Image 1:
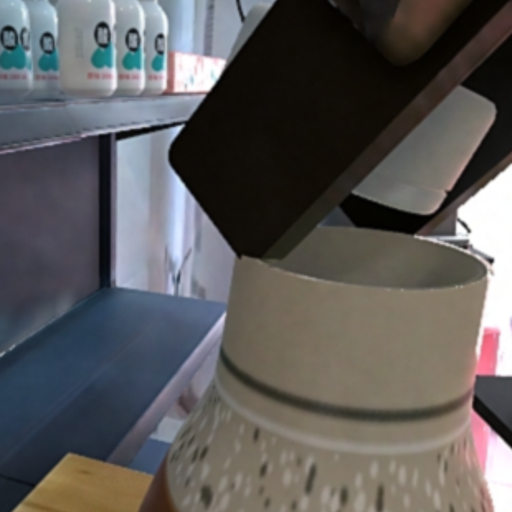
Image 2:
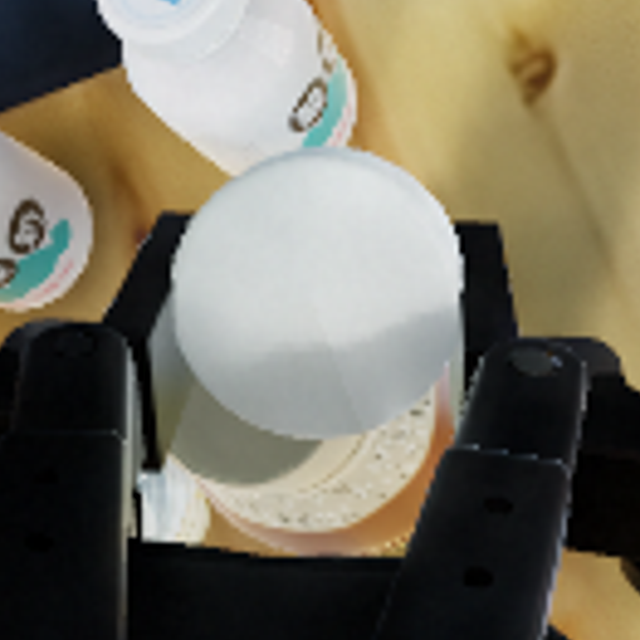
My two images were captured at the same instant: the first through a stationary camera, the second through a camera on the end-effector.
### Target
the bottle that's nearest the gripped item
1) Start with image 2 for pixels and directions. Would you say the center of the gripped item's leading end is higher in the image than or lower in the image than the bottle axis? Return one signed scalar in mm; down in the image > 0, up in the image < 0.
-19.5
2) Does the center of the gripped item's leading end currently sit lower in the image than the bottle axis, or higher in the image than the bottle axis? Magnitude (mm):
19.5 mm higher
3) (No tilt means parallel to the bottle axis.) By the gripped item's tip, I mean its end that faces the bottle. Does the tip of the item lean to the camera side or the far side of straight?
It leans to the far side, by 15°.
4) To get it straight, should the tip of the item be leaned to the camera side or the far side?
Lean it 15° to the camera side.
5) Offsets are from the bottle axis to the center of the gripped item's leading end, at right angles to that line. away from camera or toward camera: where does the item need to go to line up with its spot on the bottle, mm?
away from camera, 8.6 mm
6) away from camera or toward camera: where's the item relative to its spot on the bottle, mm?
toward camera, 8.6 mm
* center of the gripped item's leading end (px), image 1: [319, 155]
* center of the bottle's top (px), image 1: [358, 253]
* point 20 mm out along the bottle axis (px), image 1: [385, 90]
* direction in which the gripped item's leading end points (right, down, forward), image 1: [-0.35, 0.79, 0.50]
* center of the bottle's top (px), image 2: [241, 387]
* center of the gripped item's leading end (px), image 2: [325, 281]
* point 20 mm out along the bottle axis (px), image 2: [195, 377]
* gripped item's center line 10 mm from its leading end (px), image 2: [318, 294]
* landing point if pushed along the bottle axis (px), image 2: [341, 291]
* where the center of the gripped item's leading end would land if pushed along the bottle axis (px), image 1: [311, 218]
